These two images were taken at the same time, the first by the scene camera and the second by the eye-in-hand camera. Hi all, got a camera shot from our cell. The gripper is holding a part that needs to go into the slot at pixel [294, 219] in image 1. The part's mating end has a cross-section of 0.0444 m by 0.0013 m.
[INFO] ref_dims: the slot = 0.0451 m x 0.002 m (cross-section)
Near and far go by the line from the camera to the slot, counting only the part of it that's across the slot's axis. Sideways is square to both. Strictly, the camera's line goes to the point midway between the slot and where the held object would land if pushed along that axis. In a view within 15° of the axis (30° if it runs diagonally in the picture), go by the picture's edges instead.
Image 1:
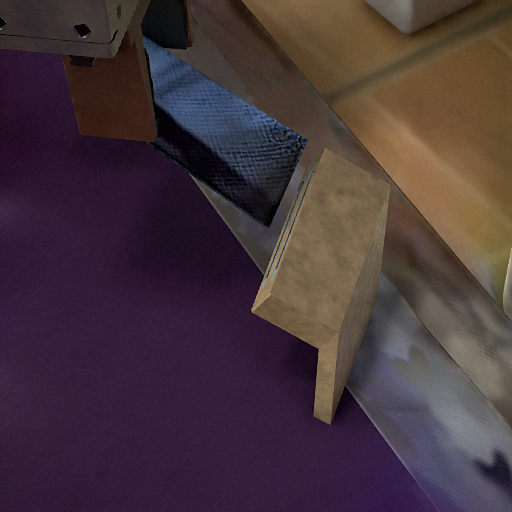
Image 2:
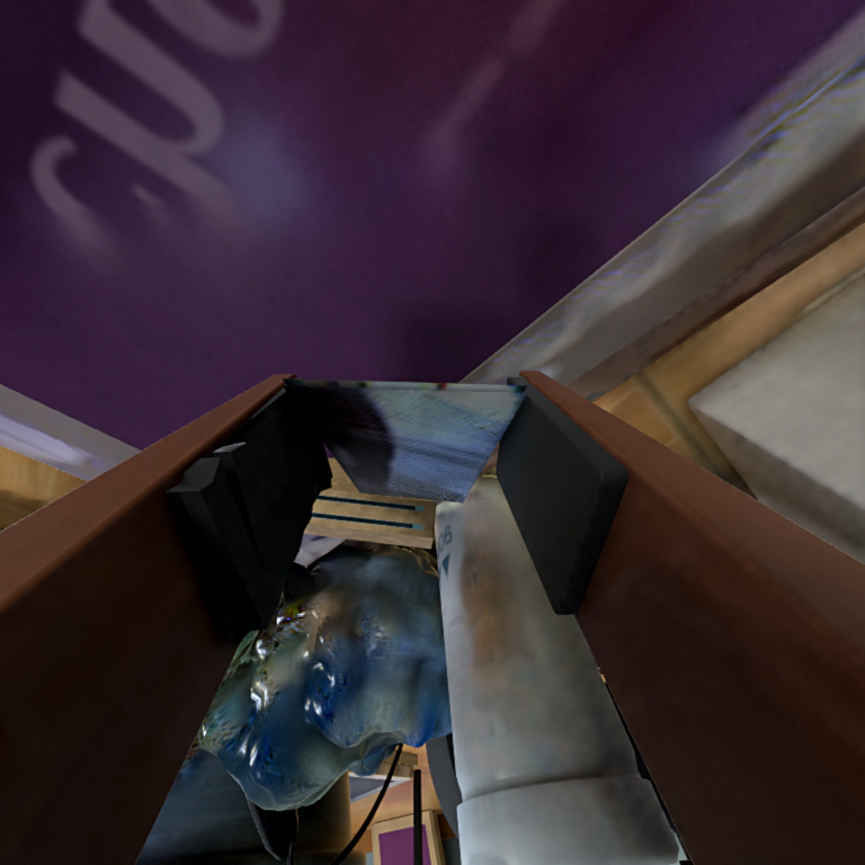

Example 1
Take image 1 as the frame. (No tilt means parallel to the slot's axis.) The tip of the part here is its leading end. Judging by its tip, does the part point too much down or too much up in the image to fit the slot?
down
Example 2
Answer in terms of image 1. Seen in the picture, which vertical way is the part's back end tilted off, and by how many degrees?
Up, 4°
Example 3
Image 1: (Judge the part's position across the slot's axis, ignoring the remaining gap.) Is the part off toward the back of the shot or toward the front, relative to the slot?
Toward the back
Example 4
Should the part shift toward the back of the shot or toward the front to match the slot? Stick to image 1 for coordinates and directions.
Toward the front
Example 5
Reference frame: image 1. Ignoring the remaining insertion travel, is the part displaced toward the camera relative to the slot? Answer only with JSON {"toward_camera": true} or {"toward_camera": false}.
{"toward_camera": false}
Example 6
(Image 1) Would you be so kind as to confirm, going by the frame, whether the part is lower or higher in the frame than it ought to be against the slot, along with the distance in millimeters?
Higher, 10 mm
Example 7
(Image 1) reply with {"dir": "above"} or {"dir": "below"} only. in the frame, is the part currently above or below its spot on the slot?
{"dir": "above"}
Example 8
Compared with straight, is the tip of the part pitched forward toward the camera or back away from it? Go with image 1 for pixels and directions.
The tip is pitched back away from the camera.
